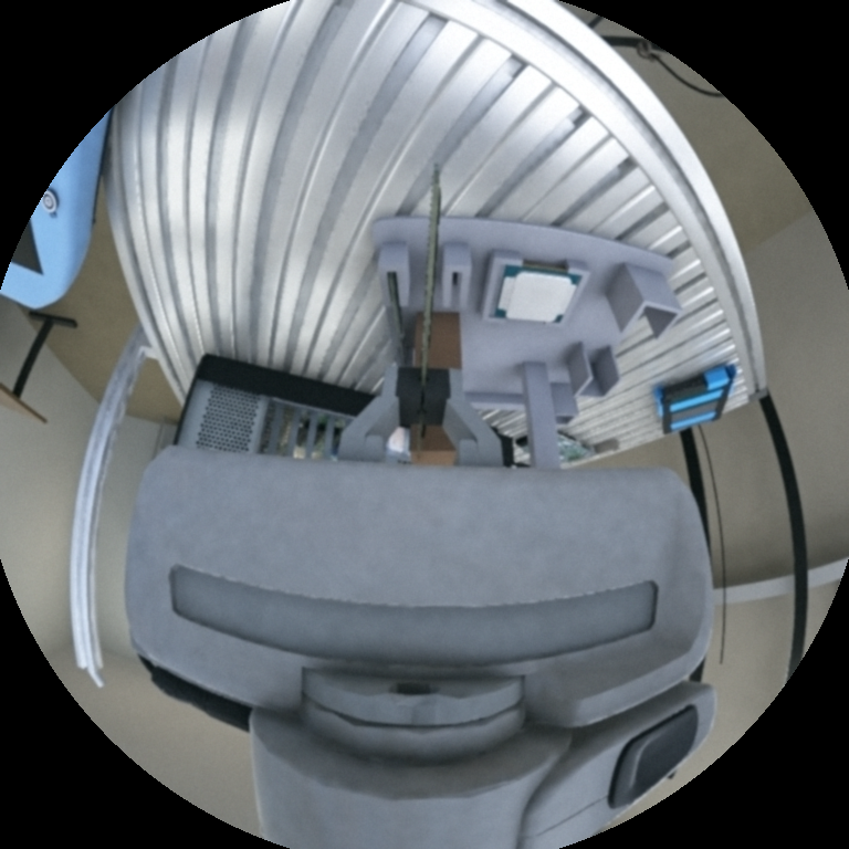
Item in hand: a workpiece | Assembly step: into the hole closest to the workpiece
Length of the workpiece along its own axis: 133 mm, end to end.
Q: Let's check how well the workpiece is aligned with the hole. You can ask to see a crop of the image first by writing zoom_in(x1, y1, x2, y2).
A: zoom_in(240, 220, 590, 570)
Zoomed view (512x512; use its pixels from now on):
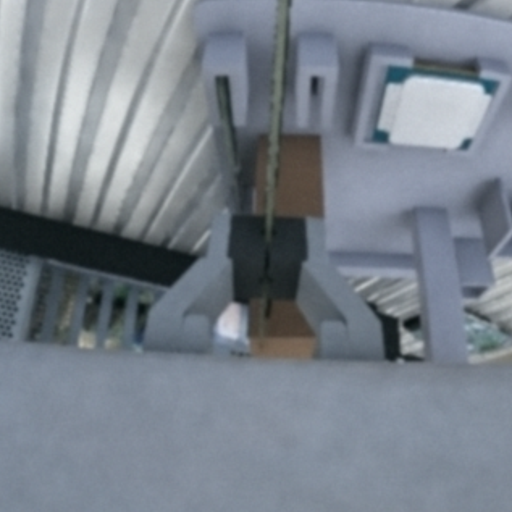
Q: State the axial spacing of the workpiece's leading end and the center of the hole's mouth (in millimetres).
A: 9.8 mm
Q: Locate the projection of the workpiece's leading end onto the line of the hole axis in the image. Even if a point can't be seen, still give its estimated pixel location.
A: x=268, y=272
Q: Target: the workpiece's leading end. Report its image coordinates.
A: x=262, y=312
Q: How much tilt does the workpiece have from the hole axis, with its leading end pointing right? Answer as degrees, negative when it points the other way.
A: -4
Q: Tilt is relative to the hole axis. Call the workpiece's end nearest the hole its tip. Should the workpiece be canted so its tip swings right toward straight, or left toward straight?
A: Right
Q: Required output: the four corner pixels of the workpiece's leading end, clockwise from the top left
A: x=262, y=279, x=265, y=279, x=262, y=347, x=259, y=347
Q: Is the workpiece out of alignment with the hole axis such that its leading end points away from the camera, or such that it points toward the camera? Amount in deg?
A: toward, 9°
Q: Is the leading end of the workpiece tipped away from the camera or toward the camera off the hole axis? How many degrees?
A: toward, 9°
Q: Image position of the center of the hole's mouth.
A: x=268, y=282
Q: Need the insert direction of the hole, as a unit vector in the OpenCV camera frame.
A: [0.02, 0.38, 0.92]
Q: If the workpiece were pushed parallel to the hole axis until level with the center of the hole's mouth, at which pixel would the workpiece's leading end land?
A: x=263, y=320
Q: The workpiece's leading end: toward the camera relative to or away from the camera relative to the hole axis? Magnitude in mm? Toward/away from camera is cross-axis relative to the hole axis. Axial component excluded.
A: toward, 16.9 mm
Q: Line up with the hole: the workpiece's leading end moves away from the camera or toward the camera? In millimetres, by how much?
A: away, 16.9 mm
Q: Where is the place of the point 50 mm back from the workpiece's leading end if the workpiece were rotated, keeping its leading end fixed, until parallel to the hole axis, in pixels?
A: x=257, y=249
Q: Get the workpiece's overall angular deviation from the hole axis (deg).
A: 10°
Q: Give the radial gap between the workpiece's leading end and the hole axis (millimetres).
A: 17.2 mm
